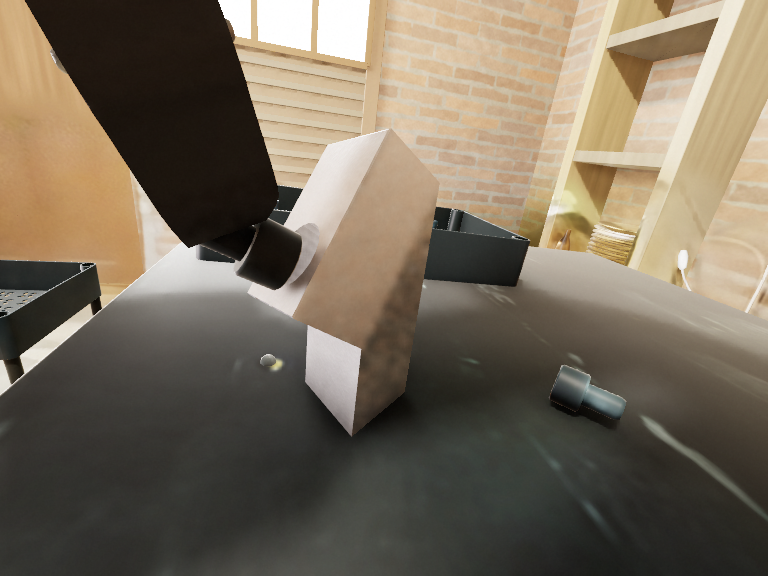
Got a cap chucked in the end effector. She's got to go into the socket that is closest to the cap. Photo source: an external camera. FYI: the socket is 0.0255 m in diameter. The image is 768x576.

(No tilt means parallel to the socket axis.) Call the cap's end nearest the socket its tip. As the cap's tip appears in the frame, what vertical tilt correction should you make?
Tip tilted down
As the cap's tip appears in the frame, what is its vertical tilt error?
Tip tilted up
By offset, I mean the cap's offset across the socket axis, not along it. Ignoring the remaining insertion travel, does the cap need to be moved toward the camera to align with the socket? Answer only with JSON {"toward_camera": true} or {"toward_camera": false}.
{"toward_camera": false}
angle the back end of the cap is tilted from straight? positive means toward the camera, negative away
-9°
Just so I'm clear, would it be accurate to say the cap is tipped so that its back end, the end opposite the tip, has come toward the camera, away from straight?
No
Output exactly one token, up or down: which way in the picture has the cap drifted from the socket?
down
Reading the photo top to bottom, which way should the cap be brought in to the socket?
Toward the top
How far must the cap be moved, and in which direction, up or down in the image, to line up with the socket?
3.9 mm up
